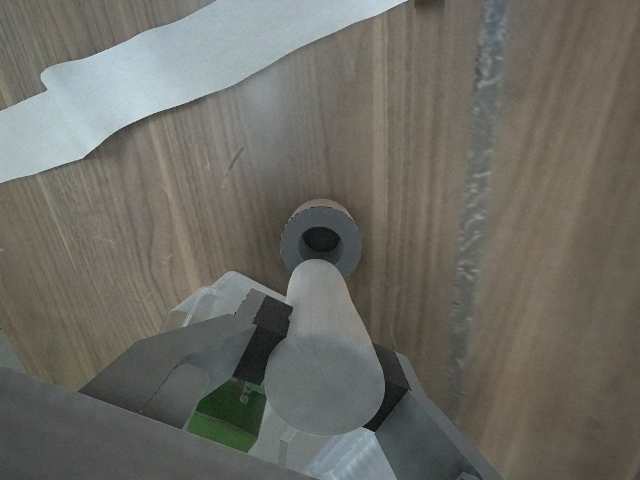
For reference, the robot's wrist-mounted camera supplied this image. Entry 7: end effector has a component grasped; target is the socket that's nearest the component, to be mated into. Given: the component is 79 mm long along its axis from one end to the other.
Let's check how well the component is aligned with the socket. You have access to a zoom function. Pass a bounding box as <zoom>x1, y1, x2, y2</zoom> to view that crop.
<zoom>170, 100, 550, 480</zoom>
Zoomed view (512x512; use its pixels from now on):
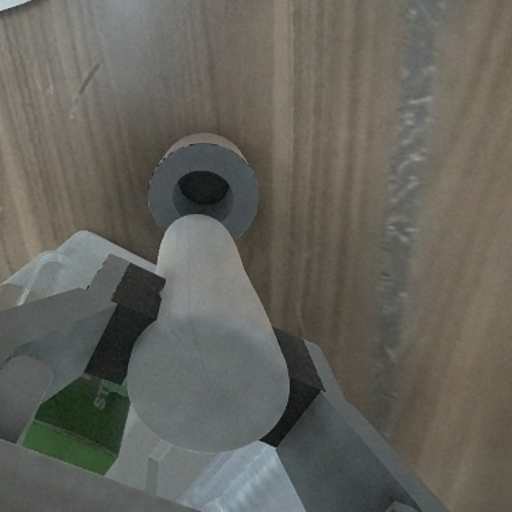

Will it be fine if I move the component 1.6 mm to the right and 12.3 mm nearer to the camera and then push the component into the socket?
Not yet. Tilt the component's rear end 3° to the left and 8° further from the camera, pivoting on its leading end. Then make that move, and push it straight in.

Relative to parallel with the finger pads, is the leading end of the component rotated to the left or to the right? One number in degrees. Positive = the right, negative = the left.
0

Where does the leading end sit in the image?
(198, 245)

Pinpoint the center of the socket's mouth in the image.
(203, 199)

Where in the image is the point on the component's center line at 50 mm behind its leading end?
(203, 305)

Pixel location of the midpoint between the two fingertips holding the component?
(203, 317)

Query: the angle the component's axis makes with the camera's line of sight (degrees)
19°

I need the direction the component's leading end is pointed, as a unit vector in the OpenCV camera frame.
[-0.04, -0.15, 0.99]

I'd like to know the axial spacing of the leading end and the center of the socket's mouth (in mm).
27.8 mm

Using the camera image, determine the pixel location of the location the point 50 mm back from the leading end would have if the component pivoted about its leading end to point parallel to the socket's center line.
(193, 328)

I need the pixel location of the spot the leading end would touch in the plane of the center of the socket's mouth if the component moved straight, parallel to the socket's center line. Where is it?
(199, 220)
